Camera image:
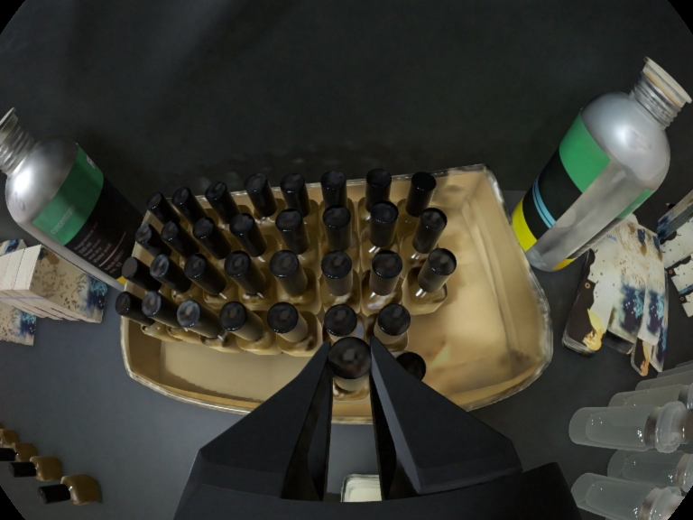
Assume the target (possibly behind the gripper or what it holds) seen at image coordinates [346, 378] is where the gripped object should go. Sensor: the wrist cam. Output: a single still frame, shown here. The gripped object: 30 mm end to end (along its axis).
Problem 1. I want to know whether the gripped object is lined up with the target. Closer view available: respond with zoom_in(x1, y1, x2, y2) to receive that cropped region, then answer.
zoom_in(290, 320, 390, 420)
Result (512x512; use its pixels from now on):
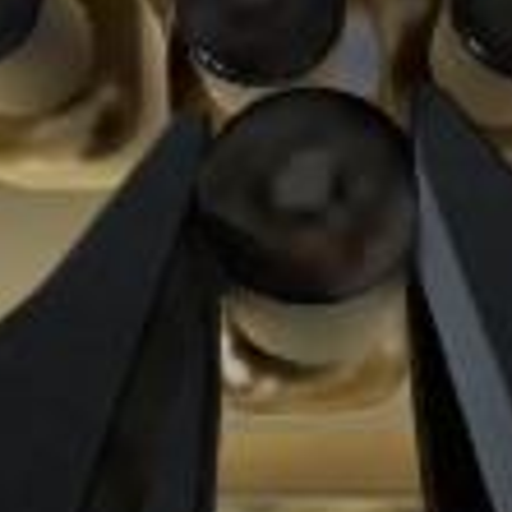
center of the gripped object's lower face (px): (314, 276)
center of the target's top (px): (291, 301)
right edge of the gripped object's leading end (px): (406, 275)
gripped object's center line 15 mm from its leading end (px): (312, 238)
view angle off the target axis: 2 degrees
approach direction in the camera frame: [0.03, 0.42, 0.91]
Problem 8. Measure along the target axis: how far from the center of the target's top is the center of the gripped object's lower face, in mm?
Unclear when looking along the axis: about 0 to 12 mm. A side view would settle it.
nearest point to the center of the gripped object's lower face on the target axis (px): (290, 300)
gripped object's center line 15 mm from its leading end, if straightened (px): (310, 270)
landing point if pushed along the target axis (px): (314, 278)
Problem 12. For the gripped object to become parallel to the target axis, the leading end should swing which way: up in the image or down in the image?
up
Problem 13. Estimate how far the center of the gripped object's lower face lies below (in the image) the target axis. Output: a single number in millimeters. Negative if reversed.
-2.1
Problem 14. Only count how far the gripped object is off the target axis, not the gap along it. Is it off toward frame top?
Yes
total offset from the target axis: 2.9 mm
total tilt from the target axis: 10 degrees
